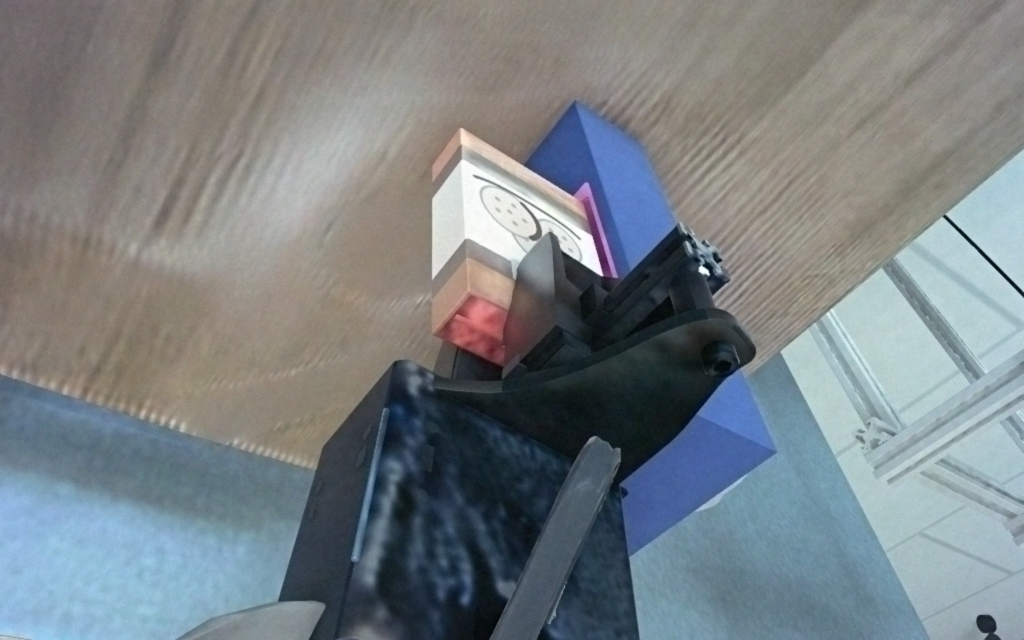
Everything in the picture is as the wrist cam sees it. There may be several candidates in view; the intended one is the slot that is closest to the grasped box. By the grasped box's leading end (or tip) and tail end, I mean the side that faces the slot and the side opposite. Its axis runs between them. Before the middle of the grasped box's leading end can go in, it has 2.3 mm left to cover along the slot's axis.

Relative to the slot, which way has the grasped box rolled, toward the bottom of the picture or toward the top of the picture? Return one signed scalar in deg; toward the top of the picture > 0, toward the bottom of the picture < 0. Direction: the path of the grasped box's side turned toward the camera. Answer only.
0
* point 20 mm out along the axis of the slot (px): (533, 264)
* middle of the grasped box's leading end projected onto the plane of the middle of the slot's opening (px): (592, 295)
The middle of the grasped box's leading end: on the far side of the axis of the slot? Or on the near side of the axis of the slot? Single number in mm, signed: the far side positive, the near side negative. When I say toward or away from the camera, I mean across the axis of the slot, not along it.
-2.3
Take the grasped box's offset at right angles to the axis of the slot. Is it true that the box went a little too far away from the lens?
No
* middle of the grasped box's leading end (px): (586, 292)
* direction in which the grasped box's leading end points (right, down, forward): [0.80, 0.40, 0.44]
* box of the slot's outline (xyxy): [550, 193, 642, 420]
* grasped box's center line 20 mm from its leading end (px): (530, 261)
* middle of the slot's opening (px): (588, 293)
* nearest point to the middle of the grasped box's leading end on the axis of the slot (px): (582, 290)
